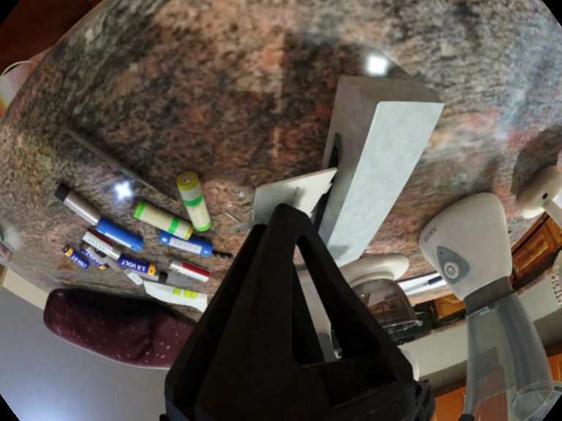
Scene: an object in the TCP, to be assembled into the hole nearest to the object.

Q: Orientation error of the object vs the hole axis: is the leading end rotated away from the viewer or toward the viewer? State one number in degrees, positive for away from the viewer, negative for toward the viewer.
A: +1.2
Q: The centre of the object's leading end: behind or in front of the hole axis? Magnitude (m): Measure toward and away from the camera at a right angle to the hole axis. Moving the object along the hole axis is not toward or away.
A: 0.0026 m behind
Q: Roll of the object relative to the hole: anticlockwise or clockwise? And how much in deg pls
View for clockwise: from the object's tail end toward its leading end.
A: 14.2° clockwise
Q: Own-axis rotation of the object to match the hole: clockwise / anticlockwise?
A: Anticlockwise
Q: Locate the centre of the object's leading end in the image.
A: (319, 203)
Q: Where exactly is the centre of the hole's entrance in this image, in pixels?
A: (323, 200)
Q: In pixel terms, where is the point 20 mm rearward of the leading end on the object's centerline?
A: (280, 215)
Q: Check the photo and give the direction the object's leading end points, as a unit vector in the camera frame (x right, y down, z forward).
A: [0.91, -0.28, 0.30]
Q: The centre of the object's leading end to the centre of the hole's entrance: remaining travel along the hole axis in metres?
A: 0.0015 m
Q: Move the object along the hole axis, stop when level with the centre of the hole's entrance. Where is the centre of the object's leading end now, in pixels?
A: (321, 202)
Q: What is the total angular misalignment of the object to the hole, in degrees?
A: 1.3
